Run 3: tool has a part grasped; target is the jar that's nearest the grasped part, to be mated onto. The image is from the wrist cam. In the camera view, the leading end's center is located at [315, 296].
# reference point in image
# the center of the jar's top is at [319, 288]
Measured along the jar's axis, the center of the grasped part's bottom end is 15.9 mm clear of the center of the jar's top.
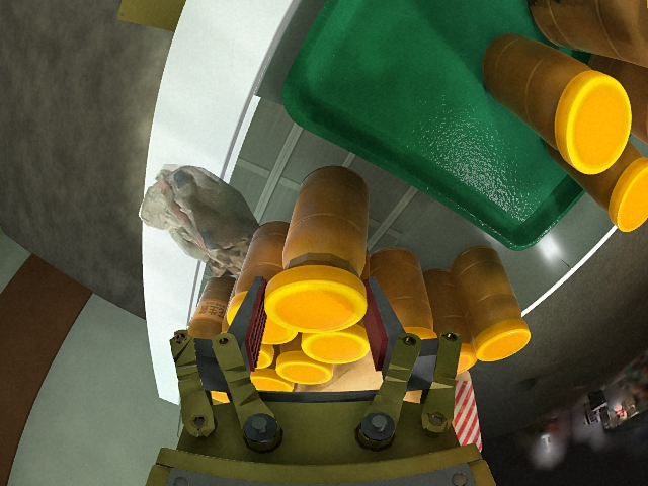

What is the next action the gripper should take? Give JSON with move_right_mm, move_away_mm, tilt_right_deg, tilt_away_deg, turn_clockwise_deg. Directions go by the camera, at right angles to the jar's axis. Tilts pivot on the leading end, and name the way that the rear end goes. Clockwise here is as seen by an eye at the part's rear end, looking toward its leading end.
{"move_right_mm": 1.9, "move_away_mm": 11.3, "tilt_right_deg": -5, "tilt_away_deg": -6, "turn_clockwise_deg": 0}
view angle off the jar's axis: 49°
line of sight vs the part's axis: 58°
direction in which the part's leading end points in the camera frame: [-0.02, -0.73, 0.69]
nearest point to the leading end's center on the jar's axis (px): [317, 308]
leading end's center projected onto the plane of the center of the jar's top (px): [317, 276]
